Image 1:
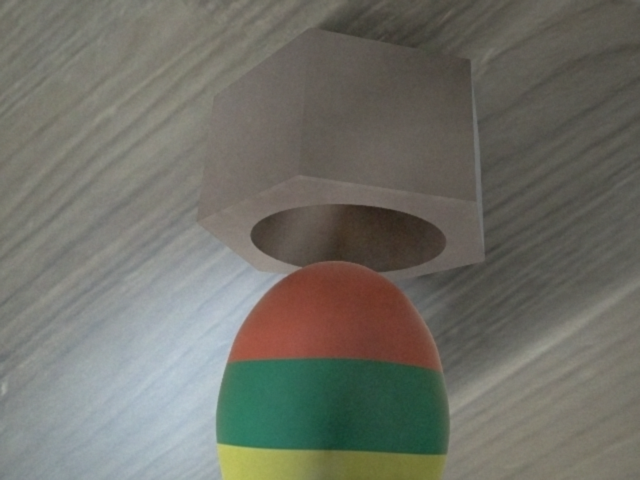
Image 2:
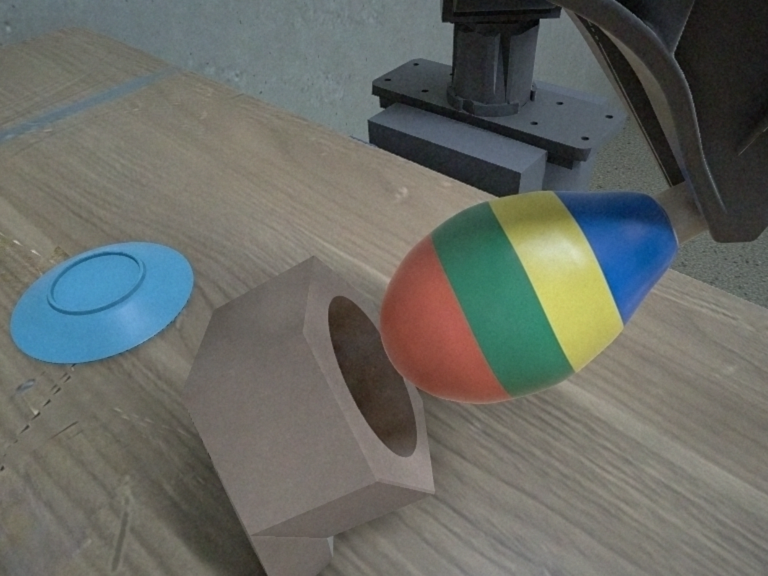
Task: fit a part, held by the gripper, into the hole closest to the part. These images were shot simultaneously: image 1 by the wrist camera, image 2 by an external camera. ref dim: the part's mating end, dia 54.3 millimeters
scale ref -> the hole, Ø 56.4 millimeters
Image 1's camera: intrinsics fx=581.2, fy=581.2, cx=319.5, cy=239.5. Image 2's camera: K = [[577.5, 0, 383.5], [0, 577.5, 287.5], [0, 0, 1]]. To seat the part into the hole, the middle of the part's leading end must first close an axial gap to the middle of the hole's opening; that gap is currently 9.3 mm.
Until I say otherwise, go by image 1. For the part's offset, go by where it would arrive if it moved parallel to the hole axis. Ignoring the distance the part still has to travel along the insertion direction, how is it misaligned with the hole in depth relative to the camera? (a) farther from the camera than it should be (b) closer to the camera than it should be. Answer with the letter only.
b
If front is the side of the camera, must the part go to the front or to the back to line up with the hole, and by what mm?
To the back, 8.5 mm.
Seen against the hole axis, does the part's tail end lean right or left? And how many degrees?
right, 1°
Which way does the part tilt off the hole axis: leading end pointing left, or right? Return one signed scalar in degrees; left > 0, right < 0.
1
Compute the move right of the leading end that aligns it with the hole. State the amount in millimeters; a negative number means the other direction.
2.5
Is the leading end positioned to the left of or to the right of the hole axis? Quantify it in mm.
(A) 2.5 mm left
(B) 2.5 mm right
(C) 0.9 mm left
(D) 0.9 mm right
A
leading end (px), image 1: [337, 264]
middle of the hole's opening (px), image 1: [347, 244]
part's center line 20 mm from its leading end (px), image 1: [335, 338]
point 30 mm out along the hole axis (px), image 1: [343, 346]
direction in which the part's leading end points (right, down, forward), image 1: [0.04, -0.94, 0.34]
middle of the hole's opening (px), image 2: [375, 373]
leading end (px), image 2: [389, 354]
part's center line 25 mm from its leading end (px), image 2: [461, 318]
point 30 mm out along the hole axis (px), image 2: [457, 334]
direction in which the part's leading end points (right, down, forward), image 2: [-0.87, 0.45, 0.22]
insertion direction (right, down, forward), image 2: [-0.86, 0.44, 0.23]
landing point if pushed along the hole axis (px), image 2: [363, 366]
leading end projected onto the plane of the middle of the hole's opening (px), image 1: [338, 233]
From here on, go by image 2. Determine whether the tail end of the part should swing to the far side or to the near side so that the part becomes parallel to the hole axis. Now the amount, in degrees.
near side, 1°
